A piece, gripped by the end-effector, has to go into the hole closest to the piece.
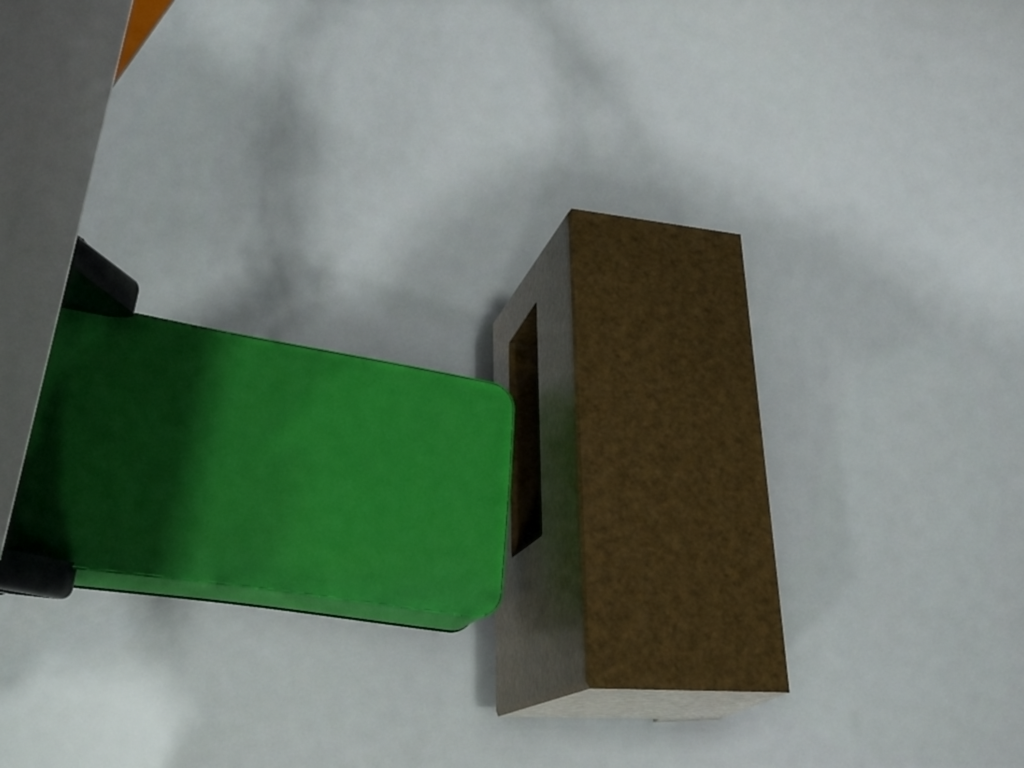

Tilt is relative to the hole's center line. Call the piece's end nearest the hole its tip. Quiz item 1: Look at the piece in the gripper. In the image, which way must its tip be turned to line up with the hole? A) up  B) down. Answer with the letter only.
A
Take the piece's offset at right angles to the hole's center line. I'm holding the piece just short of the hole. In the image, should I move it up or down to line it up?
up
